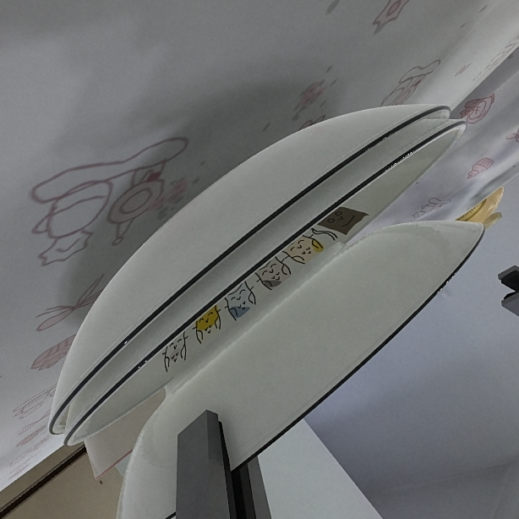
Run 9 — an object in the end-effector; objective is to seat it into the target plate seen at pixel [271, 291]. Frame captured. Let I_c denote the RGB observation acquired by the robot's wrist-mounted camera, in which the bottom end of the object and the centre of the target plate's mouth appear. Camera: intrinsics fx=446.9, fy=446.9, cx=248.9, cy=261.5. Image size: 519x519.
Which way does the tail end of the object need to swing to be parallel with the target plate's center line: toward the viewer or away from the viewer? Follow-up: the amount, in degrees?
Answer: 1° away

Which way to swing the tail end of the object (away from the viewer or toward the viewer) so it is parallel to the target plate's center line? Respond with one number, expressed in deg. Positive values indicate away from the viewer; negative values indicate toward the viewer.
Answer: 1

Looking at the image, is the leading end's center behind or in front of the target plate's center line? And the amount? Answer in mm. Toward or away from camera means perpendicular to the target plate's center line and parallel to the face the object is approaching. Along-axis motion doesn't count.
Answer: Can't tell exactly from this view: probably between 4.0 mm in front and 23.0 mm behind. A closer look or another angle would help.
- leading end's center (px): (255, 315)
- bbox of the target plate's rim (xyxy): [75, 129, 457, 441]
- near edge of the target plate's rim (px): (265, 262)
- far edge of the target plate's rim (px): (273, 301)
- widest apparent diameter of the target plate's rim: 490 px
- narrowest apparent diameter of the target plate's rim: 35 px
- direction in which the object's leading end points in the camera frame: [-0.64, -0.76, 0.15]
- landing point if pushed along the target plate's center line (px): (251, 310)
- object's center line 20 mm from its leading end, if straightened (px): (281, 347)
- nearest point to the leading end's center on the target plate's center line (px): (275, 296)
